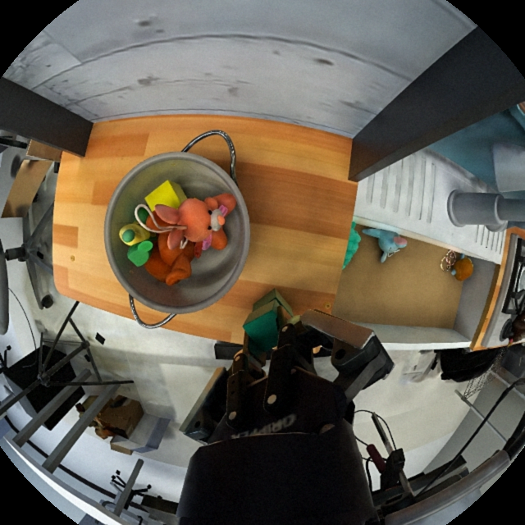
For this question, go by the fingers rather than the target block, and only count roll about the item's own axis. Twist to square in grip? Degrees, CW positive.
-6°
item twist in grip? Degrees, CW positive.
+6°
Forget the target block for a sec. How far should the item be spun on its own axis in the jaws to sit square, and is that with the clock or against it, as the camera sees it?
6 degrees against the clock
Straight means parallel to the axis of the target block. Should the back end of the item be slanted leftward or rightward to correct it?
It should be slanted rightward.
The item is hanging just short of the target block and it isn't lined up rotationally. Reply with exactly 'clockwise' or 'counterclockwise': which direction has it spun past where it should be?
clockwise
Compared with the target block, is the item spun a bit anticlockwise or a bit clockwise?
clockwise
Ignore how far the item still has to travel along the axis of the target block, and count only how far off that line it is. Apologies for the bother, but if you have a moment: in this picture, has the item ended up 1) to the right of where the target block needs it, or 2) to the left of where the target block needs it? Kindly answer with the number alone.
2
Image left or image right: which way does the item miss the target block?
Image left
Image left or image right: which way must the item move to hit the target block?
Image right
